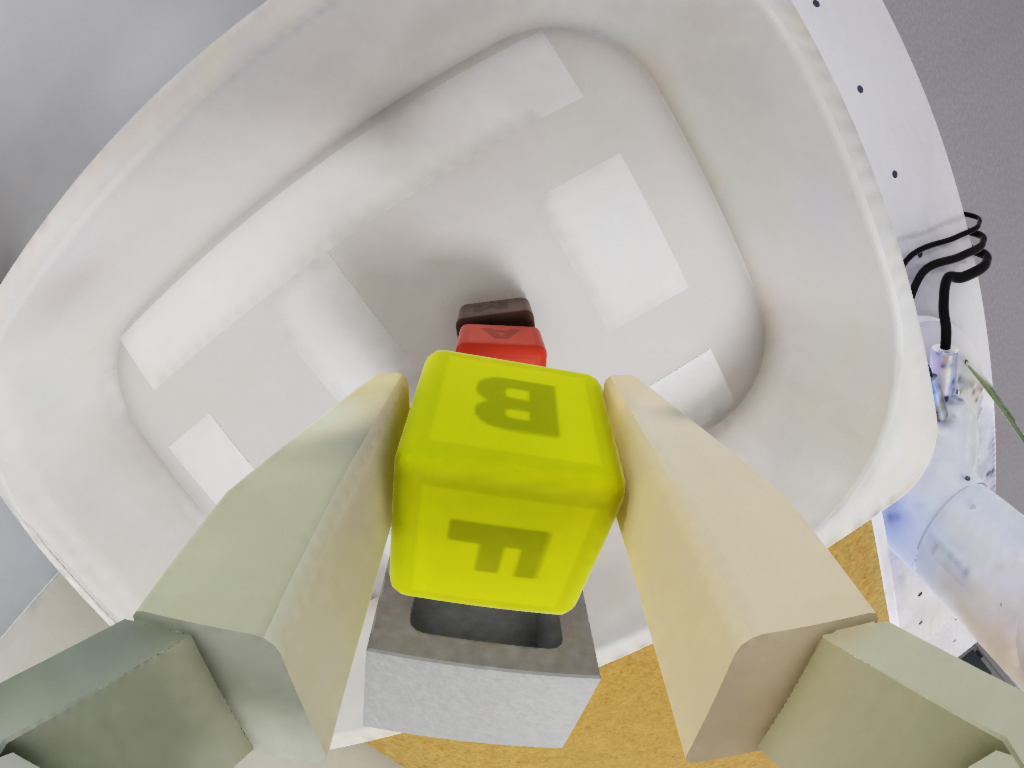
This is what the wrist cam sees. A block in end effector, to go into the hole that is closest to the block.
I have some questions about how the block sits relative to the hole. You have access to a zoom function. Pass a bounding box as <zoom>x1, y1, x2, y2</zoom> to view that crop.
<zoom>120, 198, 690, 768</zoom>
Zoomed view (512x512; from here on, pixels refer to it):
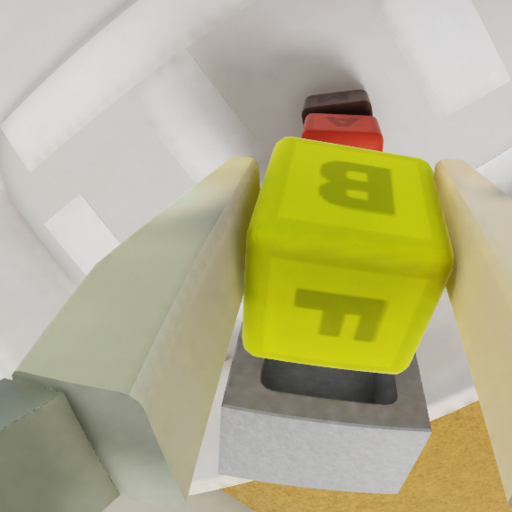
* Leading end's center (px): (328, 311)
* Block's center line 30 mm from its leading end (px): (352, 205)
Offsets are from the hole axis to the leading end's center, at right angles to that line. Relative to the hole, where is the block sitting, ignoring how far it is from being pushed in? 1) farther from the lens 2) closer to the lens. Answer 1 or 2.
2
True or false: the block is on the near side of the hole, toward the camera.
True
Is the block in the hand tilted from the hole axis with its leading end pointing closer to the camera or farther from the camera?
Farther
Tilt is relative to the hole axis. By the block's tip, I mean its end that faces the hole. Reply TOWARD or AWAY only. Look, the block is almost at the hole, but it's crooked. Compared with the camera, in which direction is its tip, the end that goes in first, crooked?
AWAY
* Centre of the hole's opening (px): (330, 351)
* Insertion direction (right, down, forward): [-0.21, 0.92, 0.34]
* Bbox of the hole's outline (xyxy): [258, 303, 399, 406]
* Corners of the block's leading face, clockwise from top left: (266, 252), (395, 271), (403, 378), (242, 358)
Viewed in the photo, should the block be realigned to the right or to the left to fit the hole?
Right
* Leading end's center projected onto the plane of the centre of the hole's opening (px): (308, 391)
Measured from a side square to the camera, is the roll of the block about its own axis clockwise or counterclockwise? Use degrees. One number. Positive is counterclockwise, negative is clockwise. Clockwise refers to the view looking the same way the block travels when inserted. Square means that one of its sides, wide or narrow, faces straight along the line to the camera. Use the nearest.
6.7
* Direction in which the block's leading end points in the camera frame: [-0.18, 0.84, 0.51]
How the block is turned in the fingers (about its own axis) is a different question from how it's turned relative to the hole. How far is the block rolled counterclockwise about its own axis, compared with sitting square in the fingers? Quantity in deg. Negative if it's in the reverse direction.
-1.4
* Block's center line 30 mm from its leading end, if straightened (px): (356, 191)
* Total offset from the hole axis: 17.5 mm
